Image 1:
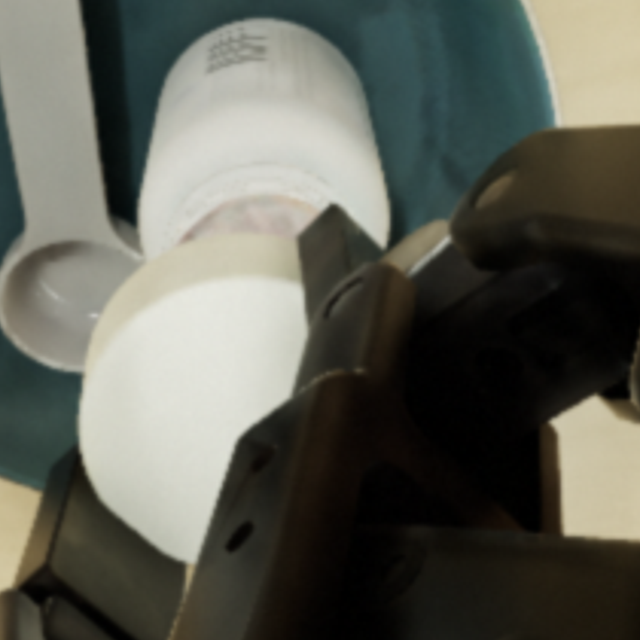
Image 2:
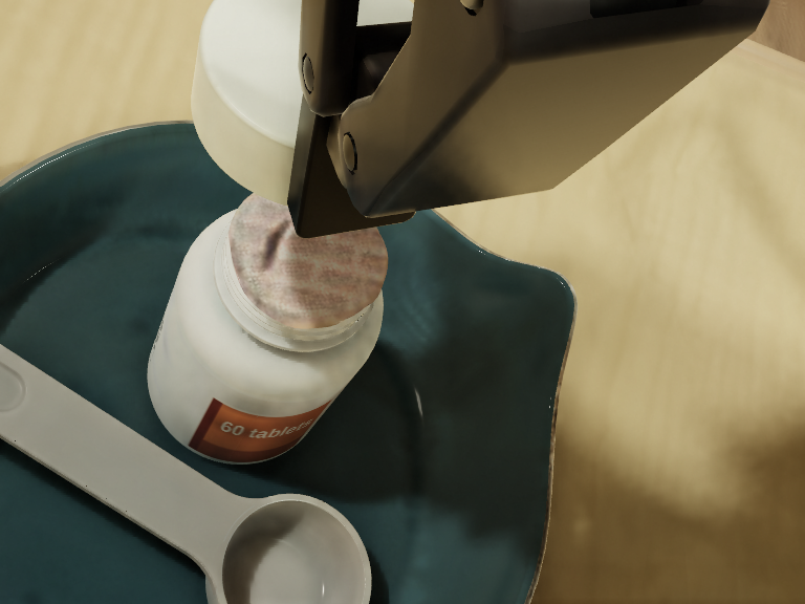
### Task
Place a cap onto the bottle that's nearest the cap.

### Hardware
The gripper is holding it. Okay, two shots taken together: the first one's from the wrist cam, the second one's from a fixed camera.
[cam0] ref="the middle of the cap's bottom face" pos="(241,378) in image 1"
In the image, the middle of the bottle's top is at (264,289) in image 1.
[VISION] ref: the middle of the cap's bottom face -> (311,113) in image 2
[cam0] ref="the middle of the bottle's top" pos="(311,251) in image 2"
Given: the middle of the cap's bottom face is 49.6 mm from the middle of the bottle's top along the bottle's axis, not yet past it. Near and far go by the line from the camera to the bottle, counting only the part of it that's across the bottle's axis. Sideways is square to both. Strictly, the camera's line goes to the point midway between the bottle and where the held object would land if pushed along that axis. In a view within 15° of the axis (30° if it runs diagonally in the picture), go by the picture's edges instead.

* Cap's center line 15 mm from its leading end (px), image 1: (246,426)
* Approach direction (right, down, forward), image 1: [-0.03, -0.52, 0.85]
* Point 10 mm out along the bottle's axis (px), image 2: (322,231)
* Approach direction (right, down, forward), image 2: [-0.31, 0.40, 0.86]
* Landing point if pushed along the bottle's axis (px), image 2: (256,233)
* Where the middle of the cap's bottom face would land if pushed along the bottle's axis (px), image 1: (243,228)
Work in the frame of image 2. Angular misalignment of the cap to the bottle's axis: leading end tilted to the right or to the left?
Right
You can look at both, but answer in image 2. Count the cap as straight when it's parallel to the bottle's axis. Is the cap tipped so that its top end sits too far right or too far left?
left
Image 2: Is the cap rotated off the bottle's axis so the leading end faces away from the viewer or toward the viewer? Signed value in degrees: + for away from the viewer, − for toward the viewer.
-4
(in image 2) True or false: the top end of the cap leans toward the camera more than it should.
False
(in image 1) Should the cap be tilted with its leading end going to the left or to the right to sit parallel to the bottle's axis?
Right
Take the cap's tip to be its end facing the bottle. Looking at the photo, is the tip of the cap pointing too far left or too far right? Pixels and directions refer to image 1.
It's pointing too far left.
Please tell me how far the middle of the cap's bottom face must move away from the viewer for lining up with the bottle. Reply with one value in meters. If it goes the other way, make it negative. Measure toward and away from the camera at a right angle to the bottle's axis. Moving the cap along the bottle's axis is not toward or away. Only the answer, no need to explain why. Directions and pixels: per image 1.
0.0123
